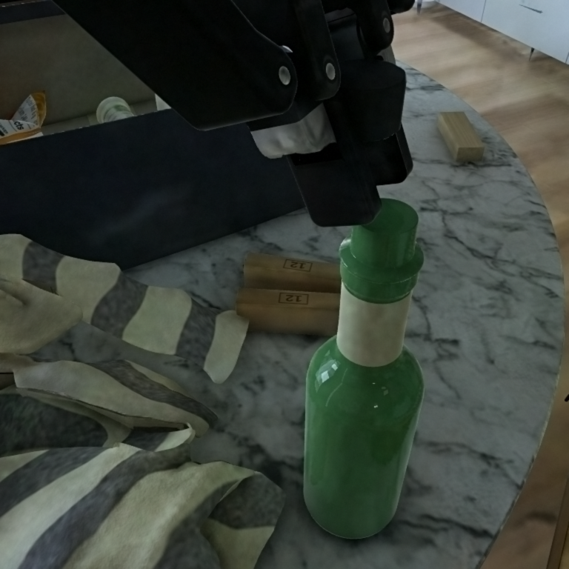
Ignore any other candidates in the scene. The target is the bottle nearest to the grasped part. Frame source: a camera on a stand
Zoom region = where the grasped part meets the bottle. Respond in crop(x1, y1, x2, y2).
crop(240, 20, 470, 250)
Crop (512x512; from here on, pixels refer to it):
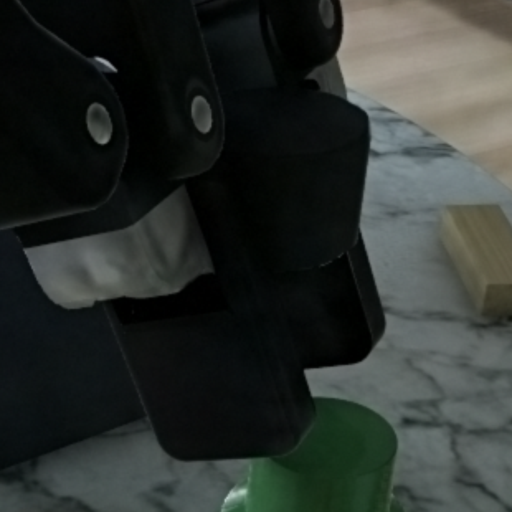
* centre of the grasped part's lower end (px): [269, 232]
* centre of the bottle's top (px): [326, 435]
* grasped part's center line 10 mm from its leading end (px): [274, 156]
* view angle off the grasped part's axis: 64°

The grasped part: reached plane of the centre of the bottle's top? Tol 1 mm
no
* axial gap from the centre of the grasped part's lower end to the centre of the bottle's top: 29.1 mm
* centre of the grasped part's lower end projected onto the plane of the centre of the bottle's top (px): [253, 420]

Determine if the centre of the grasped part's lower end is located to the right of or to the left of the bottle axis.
left

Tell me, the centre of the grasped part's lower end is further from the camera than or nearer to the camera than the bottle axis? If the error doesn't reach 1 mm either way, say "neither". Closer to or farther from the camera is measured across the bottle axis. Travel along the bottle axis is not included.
further

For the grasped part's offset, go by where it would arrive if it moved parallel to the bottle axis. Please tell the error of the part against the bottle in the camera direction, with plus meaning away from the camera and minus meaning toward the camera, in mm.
+2.0 mm

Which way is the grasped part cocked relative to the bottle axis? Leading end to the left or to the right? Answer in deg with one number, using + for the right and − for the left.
1
